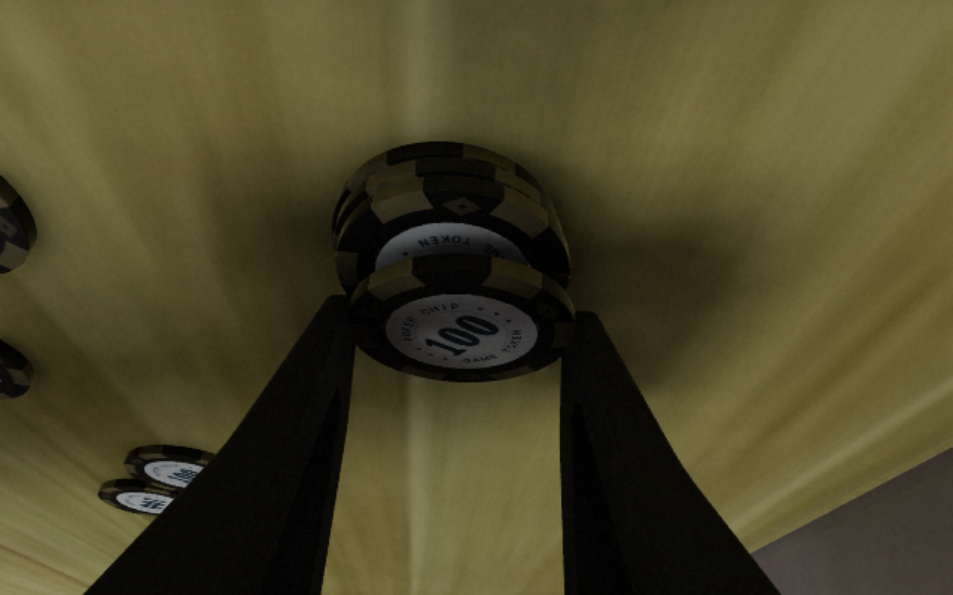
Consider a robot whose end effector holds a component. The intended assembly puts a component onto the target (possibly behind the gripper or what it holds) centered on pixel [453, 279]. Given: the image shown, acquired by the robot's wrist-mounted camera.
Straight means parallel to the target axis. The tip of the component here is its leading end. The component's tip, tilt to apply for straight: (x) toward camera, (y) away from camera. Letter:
y

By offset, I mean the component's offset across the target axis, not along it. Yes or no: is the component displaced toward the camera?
No

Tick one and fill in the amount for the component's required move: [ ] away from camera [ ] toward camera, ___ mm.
Toward camera, 8 mm

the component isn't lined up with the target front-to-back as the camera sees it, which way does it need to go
forward, toward the camera

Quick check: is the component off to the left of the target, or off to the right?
It's off to the right.

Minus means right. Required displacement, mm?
2 mm

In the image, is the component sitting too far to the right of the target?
Yes
